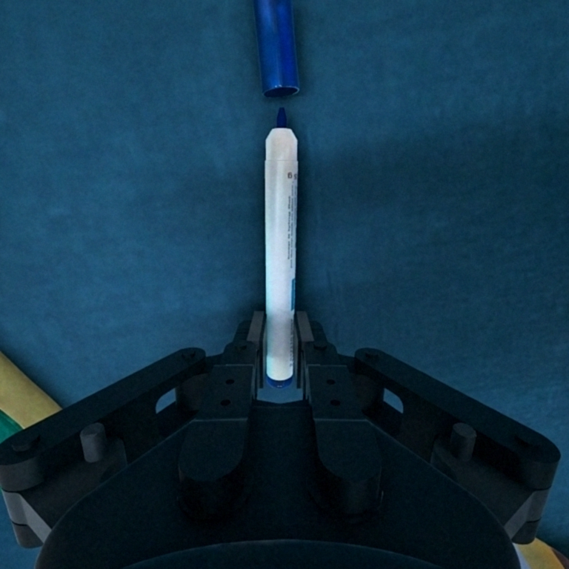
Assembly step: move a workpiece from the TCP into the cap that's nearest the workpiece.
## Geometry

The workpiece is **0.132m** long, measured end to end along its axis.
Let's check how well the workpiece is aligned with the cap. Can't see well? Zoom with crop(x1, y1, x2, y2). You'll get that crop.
crop(210, 60, 330, 180)
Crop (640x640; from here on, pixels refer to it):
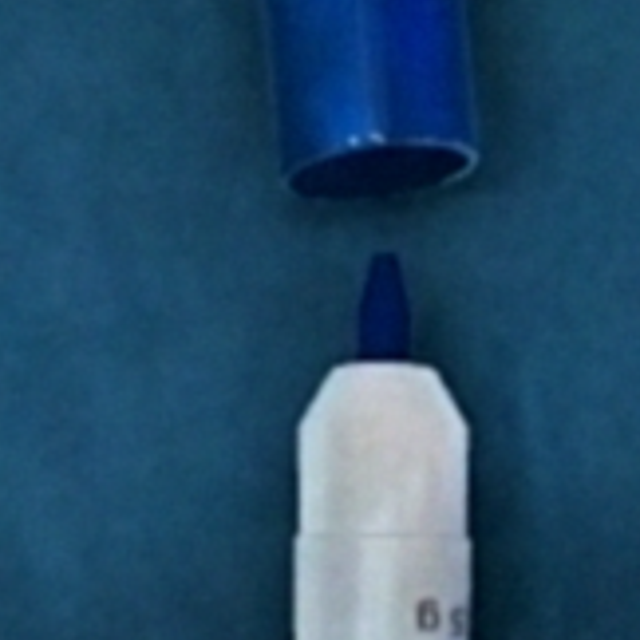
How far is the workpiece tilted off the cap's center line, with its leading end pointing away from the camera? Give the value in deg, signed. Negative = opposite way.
0
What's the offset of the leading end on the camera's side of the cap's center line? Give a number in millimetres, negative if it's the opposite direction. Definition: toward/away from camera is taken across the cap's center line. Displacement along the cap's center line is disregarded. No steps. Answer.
+0.1
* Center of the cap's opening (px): x=379, y=173
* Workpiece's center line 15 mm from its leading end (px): x=383, y=469
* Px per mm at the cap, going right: 13.3
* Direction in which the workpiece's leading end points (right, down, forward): [0.01, -0.95, -0.32]
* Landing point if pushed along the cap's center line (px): x=376, y=173
